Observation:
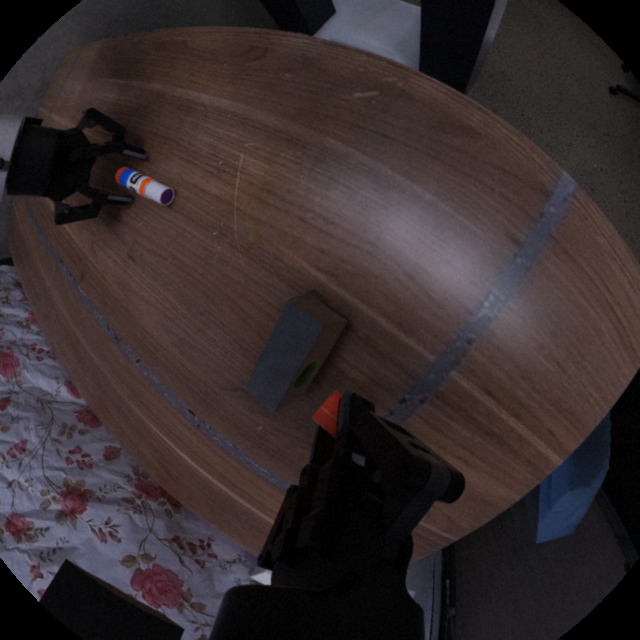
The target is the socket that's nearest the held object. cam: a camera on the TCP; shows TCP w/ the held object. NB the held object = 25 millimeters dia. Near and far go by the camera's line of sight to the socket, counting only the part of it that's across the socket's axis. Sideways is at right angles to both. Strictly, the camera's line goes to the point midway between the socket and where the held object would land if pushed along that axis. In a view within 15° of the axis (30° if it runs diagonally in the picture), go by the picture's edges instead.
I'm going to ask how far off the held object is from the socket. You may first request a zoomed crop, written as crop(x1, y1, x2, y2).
crop(240, 350, 350, 460)
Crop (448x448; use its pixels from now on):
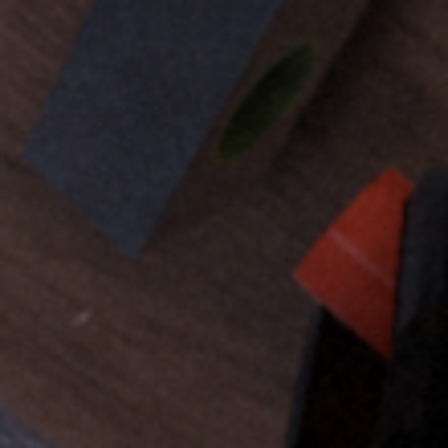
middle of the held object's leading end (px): (343, 222)
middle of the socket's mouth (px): (268, 102)
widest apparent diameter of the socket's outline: 144 px
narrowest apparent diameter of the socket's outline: 39 px
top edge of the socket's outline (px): (313, 46)
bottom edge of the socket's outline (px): (221, 157)
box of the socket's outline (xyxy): [219, 44, 315, 157]
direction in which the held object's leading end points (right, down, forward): [-0.74, -0.60, 0.31]
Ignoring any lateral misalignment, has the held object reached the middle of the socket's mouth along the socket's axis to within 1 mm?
no
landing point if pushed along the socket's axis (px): (225, 126)
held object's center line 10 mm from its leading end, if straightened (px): (389, 259)
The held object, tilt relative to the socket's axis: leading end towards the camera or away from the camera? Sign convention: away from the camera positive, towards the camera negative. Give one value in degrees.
-3
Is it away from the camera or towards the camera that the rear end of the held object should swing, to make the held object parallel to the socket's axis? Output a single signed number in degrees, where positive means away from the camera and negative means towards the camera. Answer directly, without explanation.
-3
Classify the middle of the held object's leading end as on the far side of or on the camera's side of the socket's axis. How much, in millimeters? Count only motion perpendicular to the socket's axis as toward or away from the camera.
Hard to tell from this view: somewhere between 13.0 mm to the camera's side and 1.0 mm to the camera's side. I'd look again from closer, or from another side.
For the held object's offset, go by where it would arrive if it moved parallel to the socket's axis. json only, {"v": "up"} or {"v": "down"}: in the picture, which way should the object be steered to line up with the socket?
{"v": "up"}
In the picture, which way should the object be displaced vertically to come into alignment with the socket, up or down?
Up
